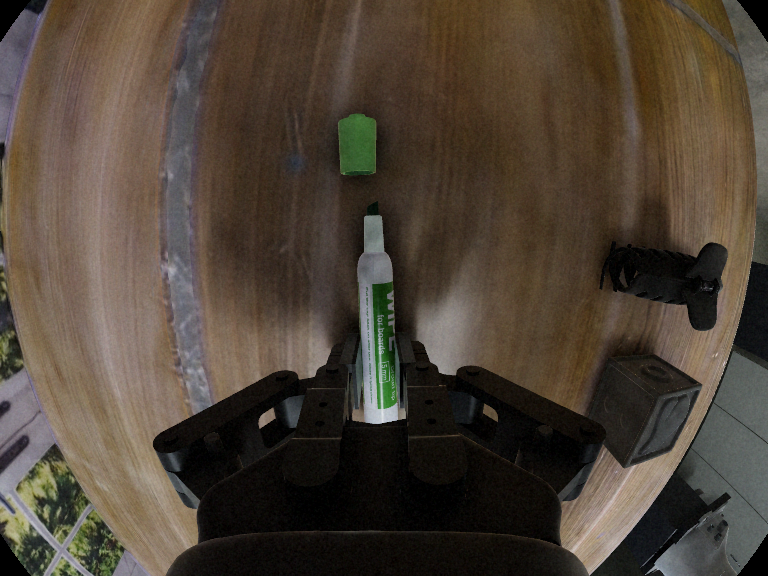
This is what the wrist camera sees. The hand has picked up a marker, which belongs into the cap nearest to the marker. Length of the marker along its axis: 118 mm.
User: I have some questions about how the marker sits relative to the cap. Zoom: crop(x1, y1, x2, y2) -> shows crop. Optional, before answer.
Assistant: crop(320, 160, 440, 280)
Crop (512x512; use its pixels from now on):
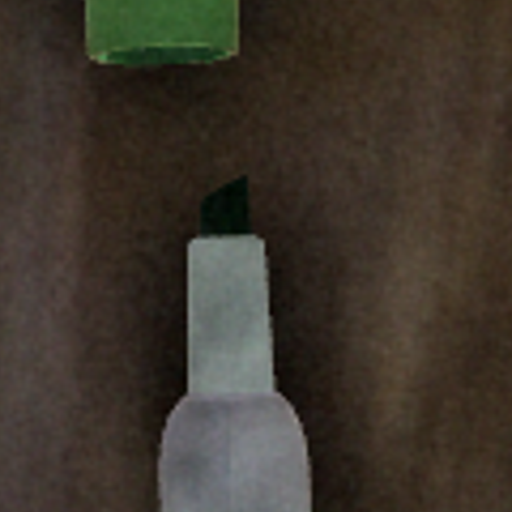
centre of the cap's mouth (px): (163, 55)
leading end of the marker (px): (232, 175)
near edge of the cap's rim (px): (161, 46)
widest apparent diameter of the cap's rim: 130 px
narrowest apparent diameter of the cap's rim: 18 px
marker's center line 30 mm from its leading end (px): (242, 456)
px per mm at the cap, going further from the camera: 1.3
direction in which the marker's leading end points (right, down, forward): [-0.03, -0.98, -0.20]
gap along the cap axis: 12.9 mm
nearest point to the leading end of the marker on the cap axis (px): (167, 177)
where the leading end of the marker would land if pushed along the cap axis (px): (228, 56)
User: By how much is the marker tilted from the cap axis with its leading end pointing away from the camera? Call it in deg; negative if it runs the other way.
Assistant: 1.6
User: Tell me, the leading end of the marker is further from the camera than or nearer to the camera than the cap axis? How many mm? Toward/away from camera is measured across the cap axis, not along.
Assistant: Unclear from this view: probably between 5.0 mm nearer and 9.0 mm further. I'd look again from closer, or from another side.
